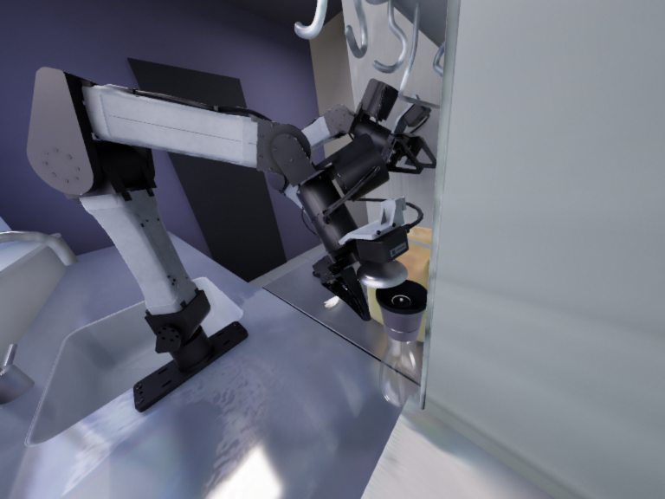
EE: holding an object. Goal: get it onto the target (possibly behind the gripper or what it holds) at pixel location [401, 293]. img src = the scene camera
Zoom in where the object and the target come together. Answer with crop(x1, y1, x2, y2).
crop(330, 240, 460, 370)
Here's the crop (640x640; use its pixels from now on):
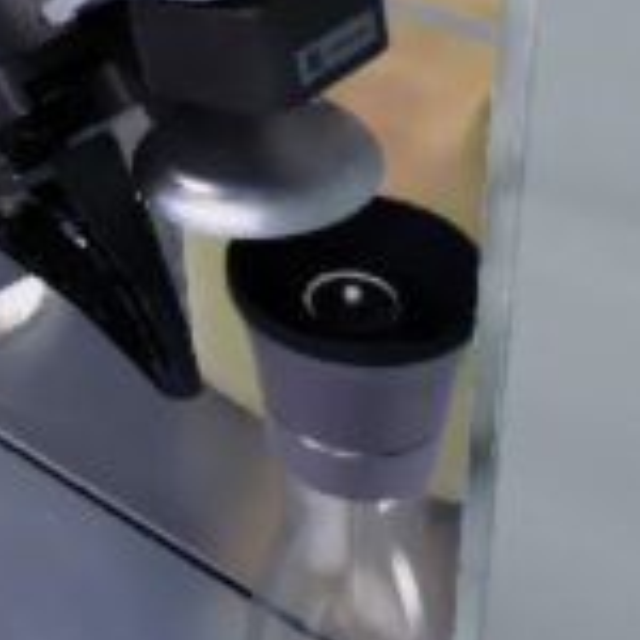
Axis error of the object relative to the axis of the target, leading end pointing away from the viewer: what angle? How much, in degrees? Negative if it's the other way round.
1
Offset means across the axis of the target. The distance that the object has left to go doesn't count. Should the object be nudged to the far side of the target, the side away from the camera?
No
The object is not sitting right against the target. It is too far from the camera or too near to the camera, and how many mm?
Too far from the camera, by 15.6 mm.
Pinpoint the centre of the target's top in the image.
(352, 261)
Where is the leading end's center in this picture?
(253, 163)
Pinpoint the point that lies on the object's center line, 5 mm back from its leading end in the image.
(252, 147)
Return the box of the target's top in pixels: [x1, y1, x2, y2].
[225, 191, 493, 348]
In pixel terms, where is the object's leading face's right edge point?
(384, 163)
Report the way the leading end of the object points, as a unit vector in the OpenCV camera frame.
[0.16, 0.90, 0.41]
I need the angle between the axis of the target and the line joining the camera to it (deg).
53 degrees
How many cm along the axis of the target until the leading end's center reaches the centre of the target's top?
1.76 cm
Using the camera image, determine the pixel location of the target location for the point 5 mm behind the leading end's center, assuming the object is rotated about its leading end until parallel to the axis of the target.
(252, 147)
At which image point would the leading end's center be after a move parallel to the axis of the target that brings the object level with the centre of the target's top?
(255, 220)
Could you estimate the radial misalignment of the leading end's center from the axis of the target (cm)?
2.82 cm
